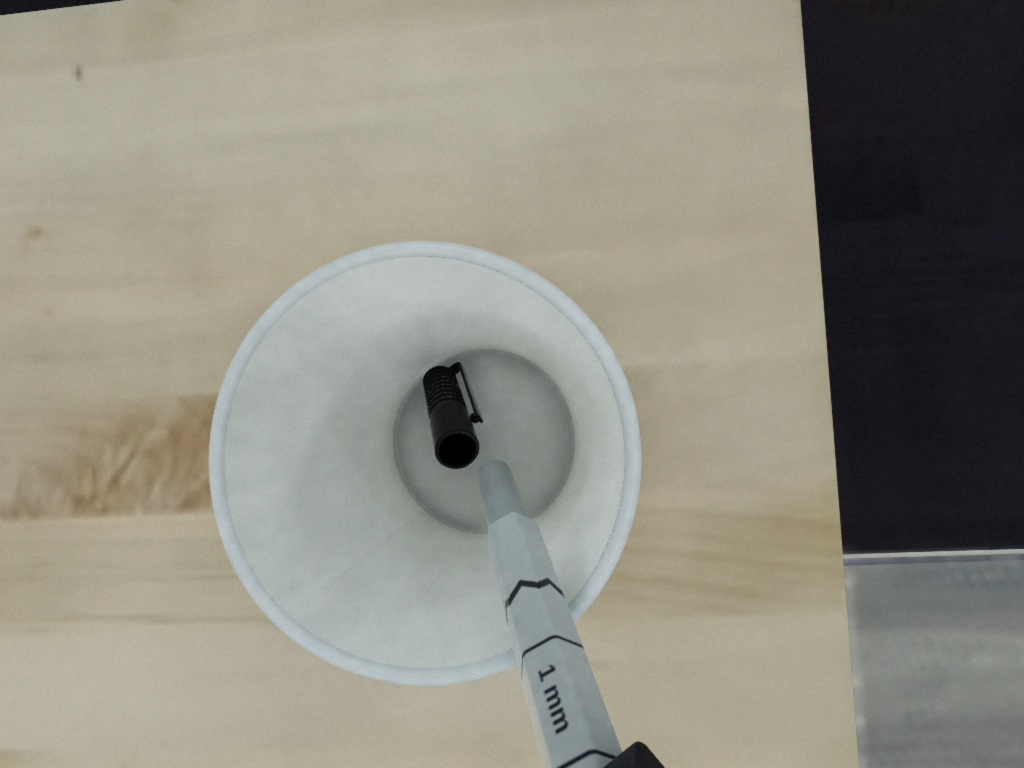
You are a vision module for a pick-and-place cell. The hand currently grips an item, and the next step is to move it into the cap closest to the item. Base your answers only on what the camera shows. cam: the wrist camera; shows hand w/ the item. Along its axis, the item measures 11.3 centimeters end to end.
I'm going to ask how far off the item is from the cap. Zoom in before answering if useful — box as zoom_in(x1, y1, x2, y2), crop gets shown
zoom_in(380, 340, 580, 540)
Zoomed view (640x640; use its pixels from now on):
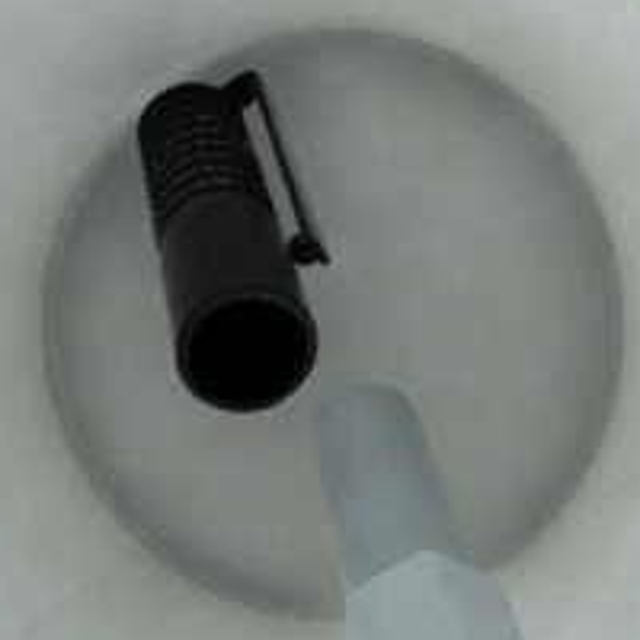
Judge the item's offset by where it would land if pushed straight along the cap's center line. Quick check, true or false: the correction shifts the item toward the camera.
False
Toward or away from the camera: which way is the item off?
Toward the camera
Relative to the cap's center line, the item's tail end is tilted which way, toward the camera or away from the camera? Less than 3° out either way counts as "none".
Toward
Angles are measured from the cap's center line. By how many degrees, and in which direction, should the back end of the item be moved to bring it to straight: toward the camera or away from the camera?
4°, away from the camera
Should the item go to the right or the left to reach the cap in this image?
The left
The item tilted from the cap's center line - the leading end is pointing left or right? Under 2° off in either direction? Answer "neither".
neither
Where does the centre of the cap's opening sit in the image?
(248, 352)
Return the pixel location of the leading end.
(365, 435)
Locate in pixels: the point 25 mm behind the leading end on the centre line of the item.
(420, 611)
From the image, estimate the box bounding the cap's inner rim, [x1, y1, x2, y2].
[187, 298, 307, 404]
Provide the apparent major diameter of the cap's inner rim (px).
121 px
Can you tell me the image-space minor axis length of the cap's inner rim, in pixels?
103 px
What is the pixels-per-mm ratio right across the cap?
11.8
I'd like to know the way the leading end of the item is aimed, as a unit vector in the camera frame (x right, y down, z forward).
[-0.17, -0.35, 0.92]
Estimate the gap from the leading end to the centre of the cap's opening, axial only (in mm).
20.8 mm
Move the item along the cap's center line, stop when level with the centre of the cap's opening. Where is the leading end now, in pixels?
(322, 305)
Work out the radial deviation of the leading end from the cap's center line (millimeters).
7.5 mm
